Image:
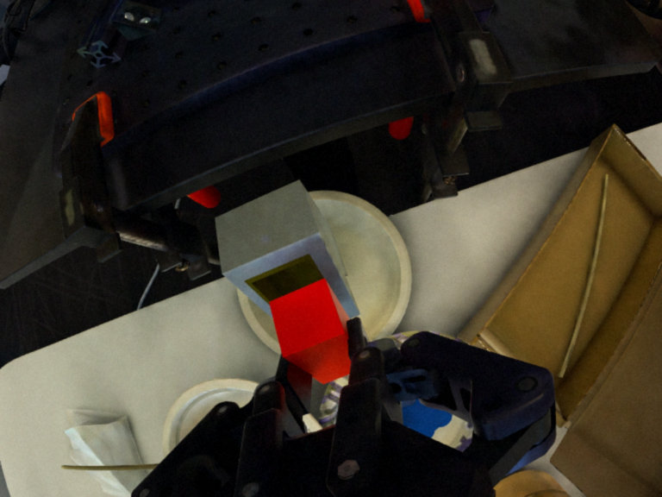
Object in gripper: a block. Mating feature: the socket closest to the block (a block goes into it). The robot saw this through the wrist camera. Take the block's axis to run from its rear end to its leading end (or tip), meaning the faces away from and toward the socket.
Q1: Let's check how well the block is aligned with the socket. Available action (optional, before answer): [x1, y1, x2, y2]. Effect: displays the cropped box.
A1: [200, 190, 420, 410]
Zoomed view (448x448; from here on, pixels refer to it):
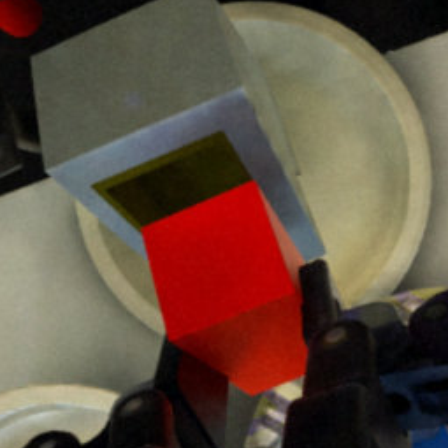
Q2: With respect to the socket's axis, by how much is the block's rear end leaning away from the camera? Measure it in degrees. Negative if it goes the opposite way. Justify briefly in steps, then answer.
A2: Leading end at [236, 253]
20 mm back along its center line: [258, 320]
If it were straight, that would be at [258, 322]
The difference has a component of 1.5 px closer to the camera
At about 1.26 px/mm, that's 1.5 / 1.26 = 1.2 mm
Its rear end leans asin(1.2 / 20) = 3° that way, so its leading end points farther from the camera
=> -3
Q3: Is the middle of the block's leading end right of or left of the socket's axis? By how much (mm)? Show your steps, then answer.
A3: Leading end at [236, 253], socket at [202, 215]
Gap along the axis ≈ 14.9 mm
Pushed straight in, it lands at [221, 206]
Its miss has a component of 21.0 px right
Scale that way ≈ 3.64 px/mm
Offset = 21.0 / 3.64 = 5.8 mm
=> 5.8 mm right
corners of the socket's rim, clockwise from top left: [104, 189], [219, 141], [279, 235], [189, 270]
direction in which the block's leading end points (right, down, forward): [-0.30, -0.74, 0.61]
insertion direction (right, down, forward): [-0.30, -0.77, 0.56]
